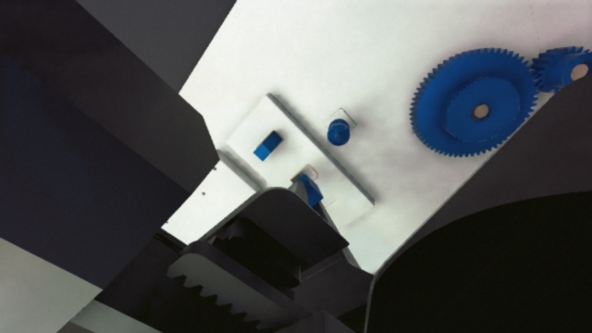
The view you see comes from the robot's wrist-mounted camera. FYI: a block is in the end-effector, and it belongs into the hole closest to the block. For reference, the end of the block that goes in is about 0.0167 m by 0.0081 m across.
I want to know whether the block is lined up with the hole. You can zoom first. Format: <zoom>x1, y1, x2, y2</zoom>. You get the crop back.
<zoom>240, 120, 340, 220</zoom>
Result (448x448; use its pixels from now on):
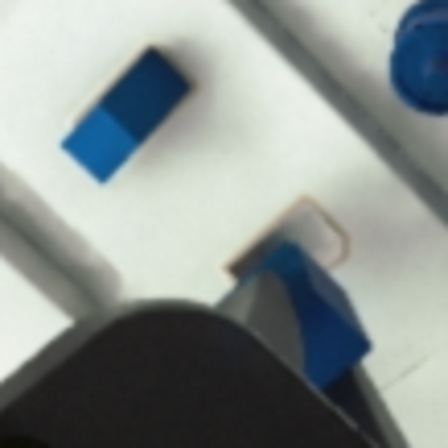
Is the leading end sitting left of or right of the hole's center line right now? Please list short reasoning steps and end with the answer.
Leading end at (264, 290), hole at (288, 259)
Gap along the axis ≈ 14.0 mm
Pushed straight in, it lands at (277, 249)
Its miss has a component of 13.0 px left
Scale that way ≈ 5.8 px/mm
Offset = 13.0 / 5.8 = 2.2 mm
So: Left
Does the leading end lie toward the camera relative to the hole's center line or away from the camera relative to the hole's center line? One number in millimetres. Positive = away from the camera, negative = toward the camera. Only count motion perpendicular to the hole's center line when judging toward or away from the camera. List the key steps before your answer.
Leading end at (264, 290), hole at (288, 259)
Gap along the axis ≈ 14.0 mm
Pushed straight in, it lands at (277, 249)
Its miss has a component of 5.9 px toward the camera
Scale that way ≈ 5.11 px/mm
Offset = 5.9 / 5.11 = 1.2 mm
So: -1.2
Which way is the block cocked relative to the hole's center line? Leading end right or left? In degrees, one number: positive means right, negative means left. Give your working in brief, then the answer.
Leading end at (264, 290)
10 mm back along its center line: (272, 318)
If it were straight, that would be at (253, 323)
The difference has a component of 16.5 px right
At about 6.69 px/mm, that's 16.5 / 6.69 = 2.5 mm
Its back end leans asin(2.5 / 10) = 14° that way, so its leading end points left
So: -14
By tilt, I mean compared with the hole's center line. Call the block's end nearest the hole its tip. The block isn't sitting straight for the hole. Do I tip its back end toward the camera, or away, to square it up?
Away
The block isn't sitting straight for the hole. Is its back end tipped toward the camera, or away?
Toward
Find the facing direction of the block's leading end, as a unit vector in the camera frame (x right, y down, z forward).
[-0.10, -0.34, 0.93]
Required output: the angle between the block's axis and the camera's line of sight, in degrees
26 degrees
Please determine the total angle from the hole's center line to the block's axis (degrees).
17 degrees
